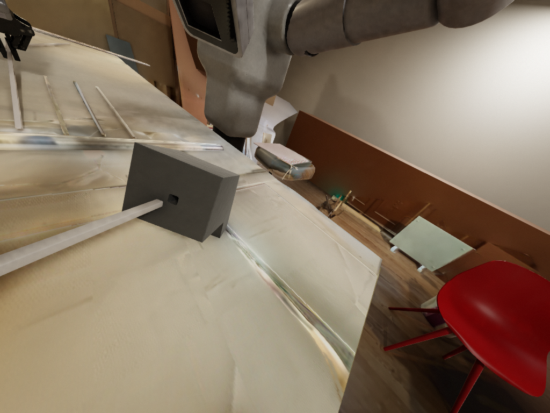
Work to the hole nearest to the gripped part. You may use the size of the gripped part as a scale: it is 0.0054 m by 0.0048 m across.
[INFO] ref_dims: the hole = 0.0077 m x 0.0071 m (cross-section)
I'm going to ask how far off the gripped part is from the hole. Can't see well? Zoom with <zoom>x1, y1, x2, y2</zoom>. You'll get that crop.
<zoom>110, 160, 210, 260</zoom>
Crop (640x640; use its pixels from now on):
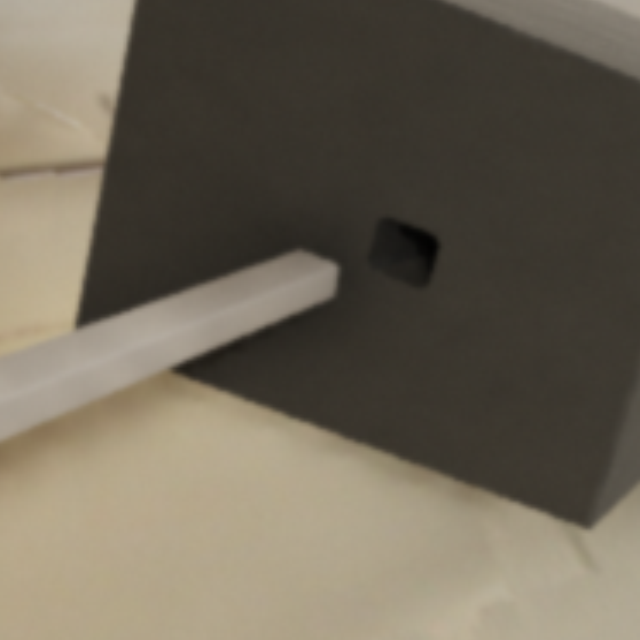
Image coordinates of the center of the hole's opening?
(403, 252)
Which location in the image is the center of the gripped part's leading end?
(314, 274)
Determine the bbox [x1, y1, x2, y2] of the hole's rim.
[365, 213, 441, 291]
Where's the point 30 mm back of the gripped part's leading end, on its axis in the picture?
(73, 369)
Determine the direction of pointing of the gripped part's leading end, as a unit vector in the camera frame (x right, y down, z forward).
[0.05, -0.31, 0.95]
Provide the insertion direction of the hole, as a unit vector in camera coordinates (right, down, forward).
[0.03, -0.23, 0.97]
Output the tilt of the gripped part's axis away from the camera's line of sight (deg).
42°
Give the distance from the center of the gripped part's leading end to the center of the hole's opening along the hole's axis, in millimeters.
3.1 mm
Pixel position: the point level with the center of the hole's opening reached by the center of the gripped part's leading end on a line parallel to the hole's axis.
(332, 269)
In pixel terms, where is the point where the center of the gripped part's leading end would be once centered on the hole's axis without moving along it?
(386, 257)
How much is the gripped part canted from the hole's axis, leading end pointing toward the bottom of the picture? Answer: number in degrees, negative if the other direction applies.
-4
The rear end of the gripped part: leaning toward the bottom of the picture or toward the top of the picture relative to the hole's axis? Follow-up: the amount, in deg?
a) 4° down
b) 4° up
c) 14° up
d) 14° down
a
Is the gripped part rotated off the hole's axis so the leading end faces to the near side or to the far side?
Near side
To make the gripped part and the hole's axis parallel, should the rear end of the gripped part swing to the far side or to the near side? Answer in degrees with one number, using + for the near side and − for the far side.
3
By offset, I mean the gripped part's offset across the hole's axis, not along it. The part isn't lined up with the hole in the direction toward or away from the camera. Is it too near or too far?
Too far
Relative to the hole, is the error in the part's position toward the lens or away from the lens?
Away from the lens
